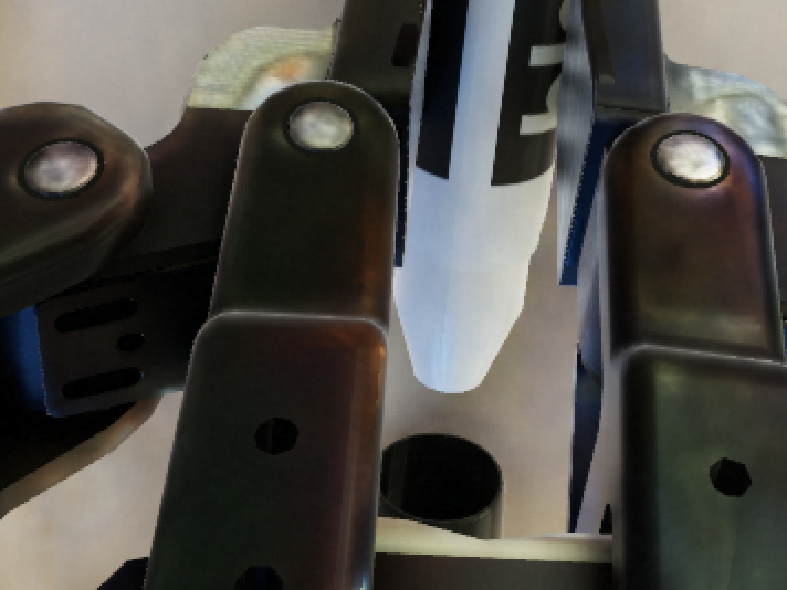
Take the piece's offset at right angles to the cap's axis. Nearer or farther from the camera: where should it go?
farther
